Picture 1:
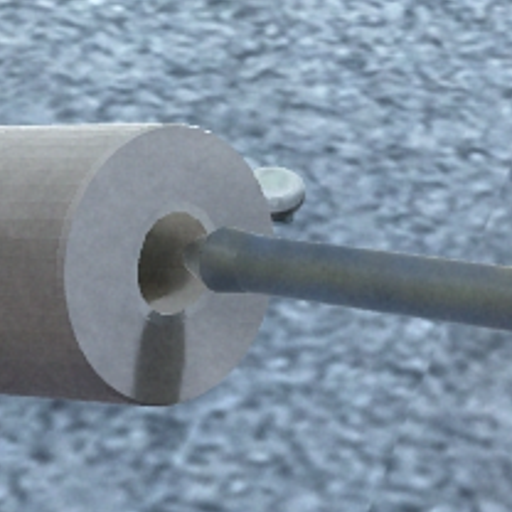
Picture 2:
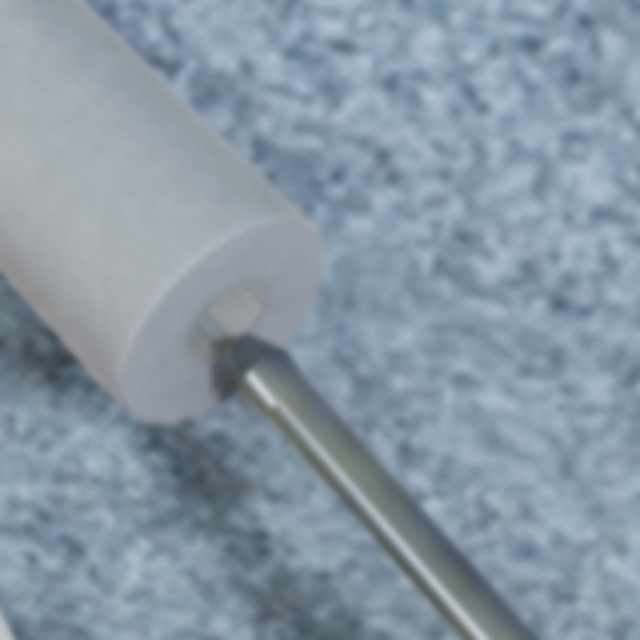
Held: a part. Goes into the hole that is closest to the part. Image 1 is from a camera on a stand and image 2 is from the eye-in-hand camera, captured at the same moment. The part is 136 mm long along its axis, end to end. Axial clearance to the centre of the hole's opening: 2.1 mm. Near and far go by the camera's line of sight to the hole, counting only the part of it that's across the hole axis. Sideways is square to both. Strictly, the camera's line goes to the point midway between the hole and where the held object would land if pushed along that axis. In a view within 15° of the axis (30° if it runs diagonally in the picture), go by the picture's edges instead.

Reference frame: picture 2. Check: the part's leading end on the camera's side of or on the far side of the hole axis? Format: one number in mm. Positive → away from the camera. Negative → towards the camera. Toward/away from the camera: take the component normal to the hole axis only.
-1
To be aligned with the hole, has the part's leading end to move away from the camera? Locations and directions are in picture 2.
Yes
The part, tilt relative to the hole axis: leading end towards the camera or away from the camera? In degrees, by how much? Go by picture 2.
3 deg towards
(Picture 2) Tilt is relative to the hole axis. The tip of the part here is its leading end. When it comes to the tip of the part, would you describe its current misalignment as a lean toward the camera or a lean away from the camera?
Toward
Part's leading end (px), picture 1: (193, 255)
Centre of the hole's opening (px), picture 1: (175, 263)
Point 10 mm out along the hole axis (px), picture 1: (282, 266)
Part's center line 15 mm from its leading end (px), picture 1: (356, 274)
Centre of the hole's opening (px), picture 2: (225, 323)
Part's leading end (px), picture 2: (238, 343)
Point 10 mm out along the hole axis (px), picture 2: (314, 416)
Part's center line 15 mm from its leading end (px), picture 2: (376, 494)
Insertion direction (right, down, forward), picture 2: [-0.61, -0.53, 0.59]
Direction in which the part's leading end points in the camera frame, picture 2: [-0.61, -0.57, 0.55]
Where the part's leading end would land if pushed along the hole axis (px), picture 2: (220, 323)
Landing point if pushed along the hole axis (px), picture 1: (171, 255)
